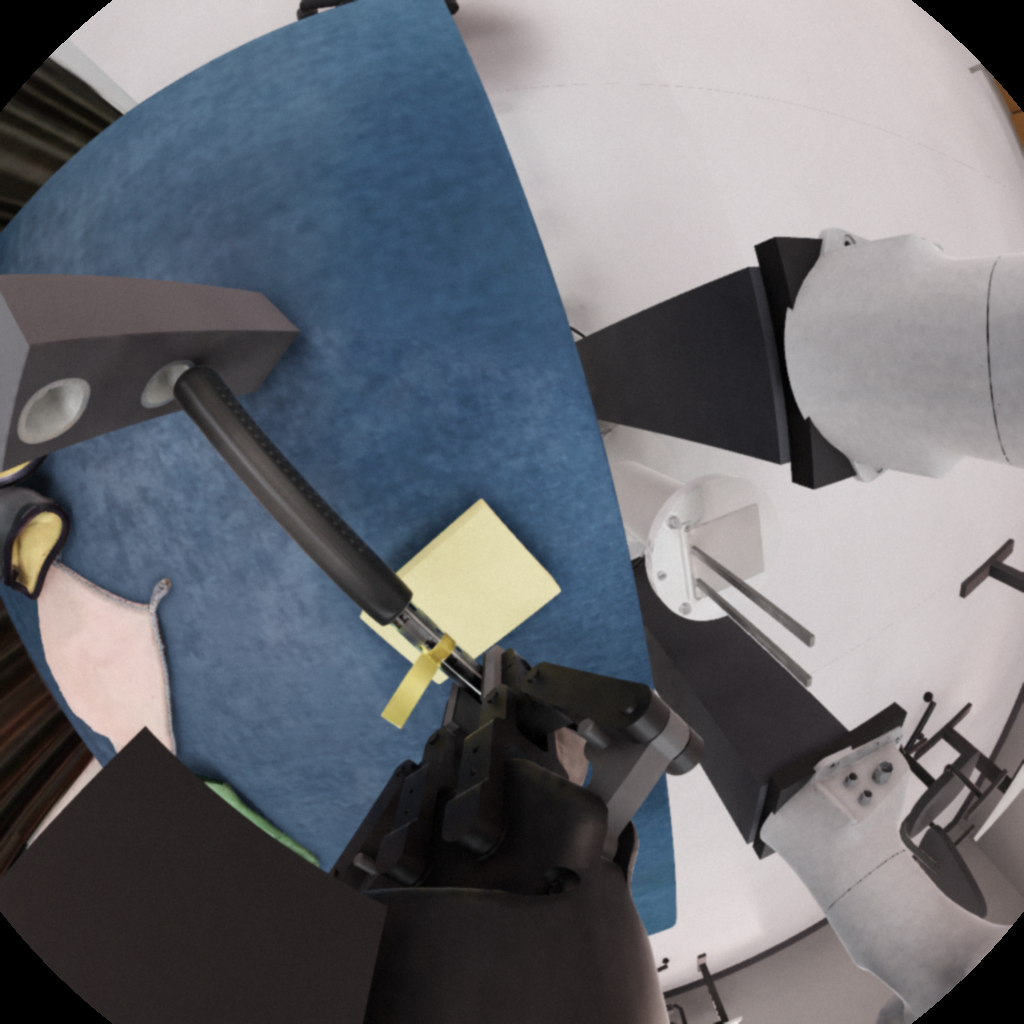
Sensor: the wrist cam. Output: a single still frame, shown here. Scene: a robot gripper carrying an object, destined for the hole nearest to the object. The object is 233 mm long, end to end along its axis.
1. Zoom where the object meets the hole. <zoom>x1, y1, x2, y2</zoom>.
<zoom>90, 280, 350, 540</zoom>
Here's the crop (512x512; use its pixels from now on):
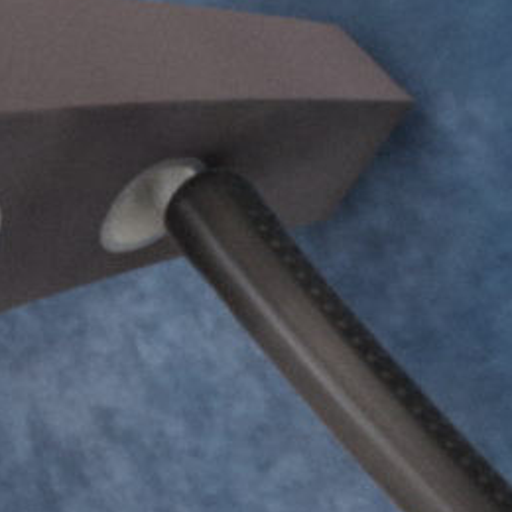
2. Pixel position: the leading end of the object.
[201, 197]
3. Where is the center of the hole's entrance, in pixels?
[154, 204]
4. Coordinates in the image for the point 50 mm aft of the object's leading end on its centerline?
[334, 361]
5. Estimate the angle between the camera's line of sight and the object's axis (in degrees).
58.4 deg
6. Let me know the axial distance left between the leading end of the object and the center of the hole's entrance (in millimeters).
5.4 mm
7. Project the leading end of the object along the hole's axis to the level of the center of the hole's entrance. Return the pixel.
[188, 181]
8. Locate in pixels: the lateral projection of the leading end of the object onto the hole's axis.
[168, 221]
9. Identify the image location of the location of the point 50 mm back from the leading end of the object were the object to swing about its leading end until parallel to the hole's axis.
[349, 354]
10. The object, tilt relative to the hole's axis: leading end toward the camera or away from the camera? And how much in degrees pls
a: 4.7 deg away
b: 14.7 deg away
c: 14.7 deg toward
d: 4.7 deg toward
a
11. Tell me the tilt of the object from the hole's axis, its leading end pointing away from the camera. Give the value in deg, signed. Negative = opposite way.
+4.7
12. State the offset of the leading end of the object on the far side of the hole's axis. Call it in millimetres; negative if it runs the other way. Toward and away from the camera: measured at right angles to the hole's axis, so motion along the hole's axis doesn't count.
+3.5
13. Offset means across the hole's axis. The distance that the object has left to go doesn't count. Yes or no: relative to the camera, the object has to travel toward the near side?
Yes
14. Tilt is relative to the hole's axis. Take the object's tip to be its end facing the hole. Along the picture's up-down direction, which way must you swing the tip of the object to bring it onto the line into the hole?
Downward
